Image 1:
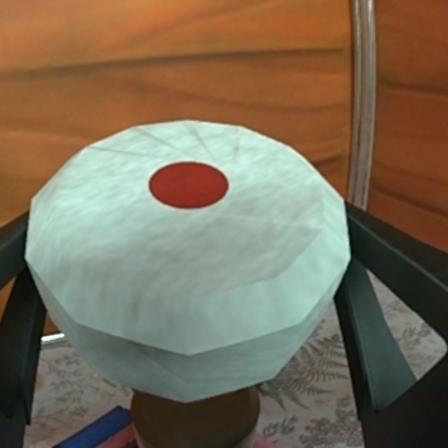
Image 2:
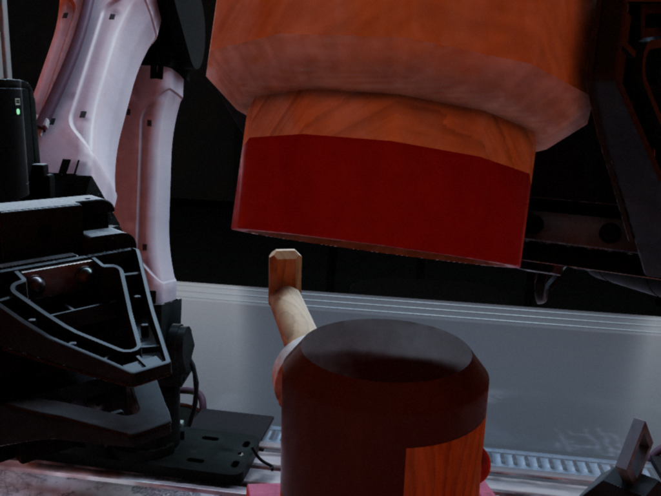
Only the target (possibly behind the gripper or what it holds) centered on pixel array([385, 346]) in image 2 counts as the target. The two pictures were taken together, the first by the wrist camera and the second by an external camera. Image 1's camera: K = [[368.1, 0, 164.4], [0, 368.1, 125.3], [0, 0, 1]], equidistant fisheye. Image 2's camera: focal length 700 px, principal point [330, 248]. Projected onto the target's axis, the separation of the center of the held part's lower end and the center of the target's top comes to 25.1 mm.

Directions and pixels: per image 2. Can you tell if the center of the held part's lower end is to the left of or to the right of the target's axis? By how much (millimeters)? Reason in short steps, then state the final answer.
Bottom at [374, 248], target at [385, 346]
Gap along the axis ≈ 25.1 mm
Pushed straight on, it lands at [368, 366]
Its miss has a component of 16.2 px to the left
Scale that way ≈ 4.66 px/mm
Offset = 16.2 / 4.66 = 3.5 mm
=> 3.5 mm left
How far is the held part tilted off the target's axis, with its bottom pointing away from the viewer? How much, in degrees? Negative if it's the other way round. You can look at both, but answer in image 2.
-15
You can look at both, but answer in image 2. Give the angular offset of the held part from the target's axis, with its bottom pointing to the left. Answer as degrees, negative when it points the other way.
5
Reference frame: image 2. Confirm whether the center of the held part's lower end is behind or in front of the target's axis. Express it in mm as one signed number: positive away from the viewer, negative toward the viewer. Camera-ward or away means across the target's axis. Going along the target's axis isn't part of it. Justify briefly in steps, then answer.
Image 2: bottom at [374, 248], target at [385, 346]
Image 1: bottom at [185, 325], target at [195, 396]
Let g be the gap along the axis, d the offset away from image 2's camera, and s the offset to the right in image 2
s ≈ -3.5 mm
In image 2 it looks 19.1 mm out along the axis: 0.93 g + 0.36 d = 19.1
In image 1 it looks 24.5 mm out along the axis: 0.58 g - 0.72 d - 0.38 s = 24.5
Solving: g = 25.2 mm, d = -11.9 mm
=> -11.9
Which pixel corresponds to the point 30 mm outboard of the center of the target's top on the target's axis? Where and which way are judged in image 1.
[193, 341]
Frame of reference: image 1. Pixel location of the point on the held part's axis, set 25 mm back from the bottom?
[186, 281]
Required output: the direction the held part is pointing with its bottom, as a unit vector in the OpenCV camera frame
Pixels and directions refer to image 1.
[0.03, 0.89, 0.46]
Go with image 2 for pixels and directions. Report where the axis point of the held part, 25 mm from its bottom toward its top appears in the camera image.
[390, 124]
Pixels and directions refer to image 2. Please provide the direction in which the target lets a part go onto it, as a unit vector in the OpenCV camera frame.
[-0.03, 0.97, 0.23]
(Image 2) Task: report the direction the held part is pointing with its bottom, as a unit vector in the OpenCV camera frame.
[-0.13, 0.99, -0.02]
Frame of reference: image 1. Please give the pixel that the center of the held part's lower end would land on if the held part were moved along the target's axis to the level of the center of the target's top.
[187, 372]
